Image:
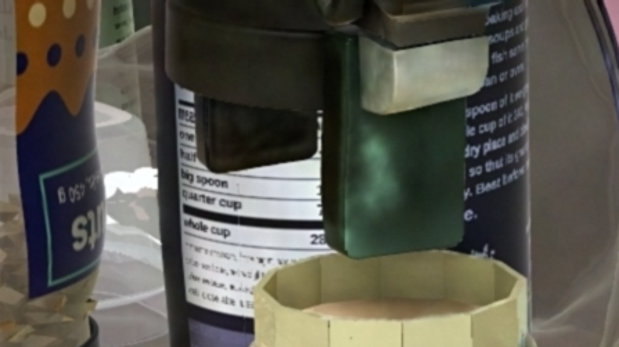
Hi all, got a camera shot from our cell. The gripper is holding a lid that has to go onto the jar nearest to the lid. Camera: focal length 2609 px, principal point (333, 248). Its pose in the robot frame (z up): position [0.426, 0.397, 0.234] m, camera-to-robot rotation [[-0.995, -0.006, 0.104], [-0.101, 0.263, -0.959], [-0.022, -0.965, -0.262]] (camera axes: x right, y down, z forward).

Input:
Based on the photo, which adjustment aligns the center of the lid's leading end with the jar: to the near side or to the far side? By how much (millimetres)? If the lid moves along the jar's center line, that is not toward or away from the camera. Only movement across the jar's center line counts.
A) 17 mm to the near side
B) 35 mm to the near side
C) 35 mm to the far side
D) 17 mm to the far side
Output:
A
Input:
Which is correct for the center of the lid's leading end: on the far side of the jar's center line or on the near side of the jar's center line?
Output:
far side
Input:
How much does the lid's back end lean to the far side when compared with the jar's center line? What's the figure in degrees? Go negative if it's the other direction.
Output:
-3.5
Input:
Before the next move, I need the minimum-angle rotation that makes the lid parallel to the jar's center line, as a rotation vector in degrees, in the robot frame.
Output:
[3, 3, 0]
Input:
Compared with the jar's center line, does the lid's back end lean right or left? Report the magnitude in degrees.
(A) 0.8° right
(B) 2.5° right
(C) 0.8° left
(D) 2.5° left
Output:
B
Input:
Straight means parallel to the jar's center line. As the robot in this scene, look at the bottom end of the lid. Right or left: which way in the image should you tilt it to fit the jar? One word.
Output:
right
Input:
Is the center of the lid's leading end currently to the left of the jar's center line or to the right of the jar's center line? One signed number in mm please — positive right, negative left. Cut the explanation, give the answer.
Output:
-11
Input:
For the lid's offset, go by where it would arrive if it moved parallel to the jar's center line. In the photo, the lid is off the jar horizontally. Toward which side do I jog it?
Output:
The right side
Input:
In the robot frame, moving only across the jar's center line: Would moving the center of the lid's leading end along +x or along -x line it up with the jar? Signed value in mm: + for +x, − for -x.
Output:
-13
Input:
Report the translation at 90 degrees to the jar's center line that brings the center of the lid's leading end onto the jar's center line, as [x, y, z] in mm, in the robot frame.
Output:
[-12.8, 15.6, 0.0]
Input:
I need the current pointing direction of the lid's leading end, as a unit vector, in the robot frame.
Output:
[0.05, -0.06, -1.00]
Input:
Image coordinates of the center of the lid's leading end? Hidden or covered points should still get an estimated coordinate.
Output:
(317, 74)
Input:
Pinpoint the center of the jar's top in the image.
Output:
(390, 283)
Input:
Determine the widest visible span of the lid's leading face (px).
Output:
303 px
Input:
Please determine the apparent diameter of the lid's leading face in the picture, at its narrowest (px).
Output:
78 px
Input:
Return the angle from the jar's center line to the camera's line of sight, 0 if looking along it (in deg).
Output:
74.0°
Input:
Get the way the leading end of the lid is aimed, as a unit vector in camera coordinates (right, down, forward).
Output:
[-0.02, 0.95, 0.32]
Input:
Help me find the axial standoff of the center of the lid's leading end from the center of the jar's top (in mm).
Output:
31 mm
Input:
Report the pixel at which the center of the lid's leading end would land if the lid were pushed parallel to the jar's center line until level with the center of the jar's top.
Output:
(321, 257)
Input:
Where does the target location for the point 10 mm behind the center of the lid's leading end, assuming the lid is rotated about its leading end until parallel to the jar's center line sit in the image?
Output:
(315, 14)
